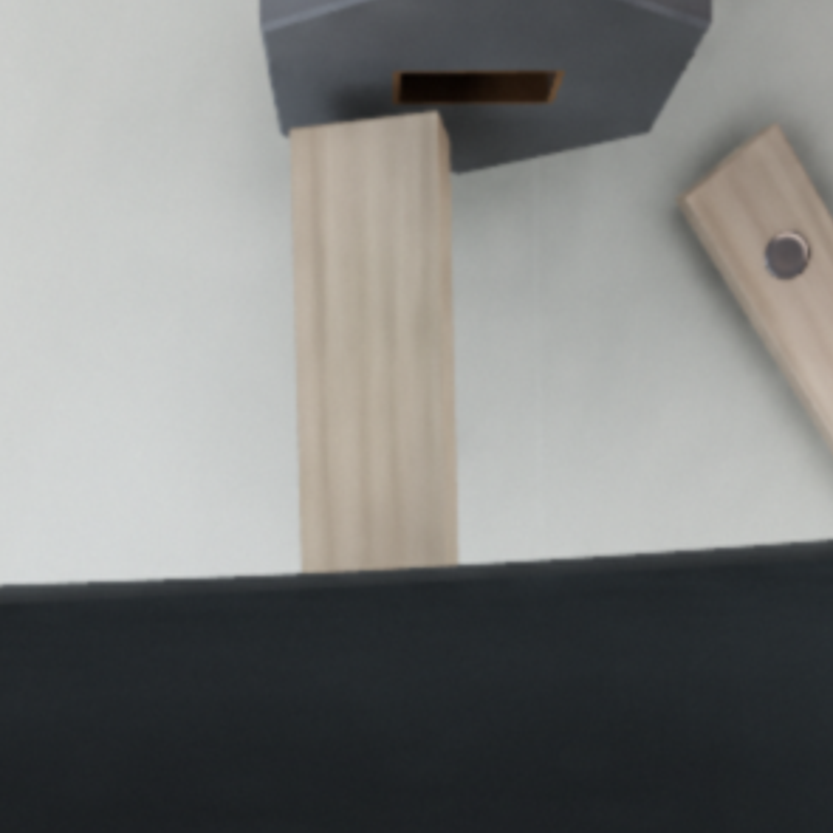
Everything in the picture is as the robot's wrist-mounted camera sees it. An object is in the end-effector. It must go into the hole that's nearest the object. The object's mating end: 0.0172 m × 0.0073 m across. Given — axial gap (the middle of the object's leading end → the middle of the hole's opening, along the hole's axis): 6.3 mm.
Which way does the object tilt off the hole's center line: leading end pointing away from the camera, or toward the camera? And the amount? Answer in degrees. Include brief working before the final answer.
If it were straight, the object would be seen about 69° from end-on
It's seen about 66° from end-on
Its rear end leans 69 - 66 = 3° toward the camera, so its leading end points away from the camera
=> Away, 3°
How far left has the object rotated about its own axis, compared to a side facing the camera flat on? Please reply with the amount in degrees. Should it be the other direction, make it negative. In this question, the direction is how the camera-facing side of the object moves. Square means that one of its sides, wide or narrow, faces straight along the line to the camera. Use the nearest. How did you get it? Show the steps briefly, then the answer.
Across its leading end, its midline runs from (298, 141) to (444, 123)
Square to the camera, that would run from (294, 133) to (445, 131)
So it's rolled about 13° left
=> 13
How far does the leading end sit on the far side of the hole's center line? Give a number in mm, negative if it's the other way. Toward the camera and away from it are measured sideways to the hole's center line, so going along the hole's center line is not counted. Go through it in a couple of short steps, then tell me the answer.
Leading end at (370, 132), hole at (476, 87)
Gap along the axis ≈ 6.3 mm
Pushed straight in, it lands at (368, 74)
Its miss has a component of 16.8 px toward the camera
Scale that way ≈ 3.91 px/mm
Offset = 16.8 / 3.91 = 4.3 mm
=> -4.3
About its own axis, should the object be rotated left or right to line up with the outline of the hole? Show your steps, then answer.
Across its leading end, its midline runs from (298, 141) to (444, 123)
Matched to the hole, that would run from (294, 133) to (445, 131)
So it's rolled about 14° left
=> Right
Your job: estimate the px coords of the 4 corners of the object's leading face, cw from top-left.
(288, 127), (438, 108), (449, 137), (307, 154)
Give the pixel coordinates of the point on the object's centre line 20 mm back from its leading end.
(375, 310)
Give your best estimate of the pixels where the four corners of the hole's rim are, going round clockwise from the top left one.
(400, 72), (557, 71), (547, 102), (398, 103)
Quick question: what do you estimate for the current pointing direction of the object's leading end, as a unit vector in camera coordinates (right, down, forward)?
[-0.03, -1.00, -0.03]
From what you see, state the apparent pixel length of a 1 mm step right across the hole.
8.6
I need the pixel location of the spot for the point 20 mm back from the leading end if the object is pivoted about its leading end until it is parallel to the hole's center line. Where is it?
(374, 312)
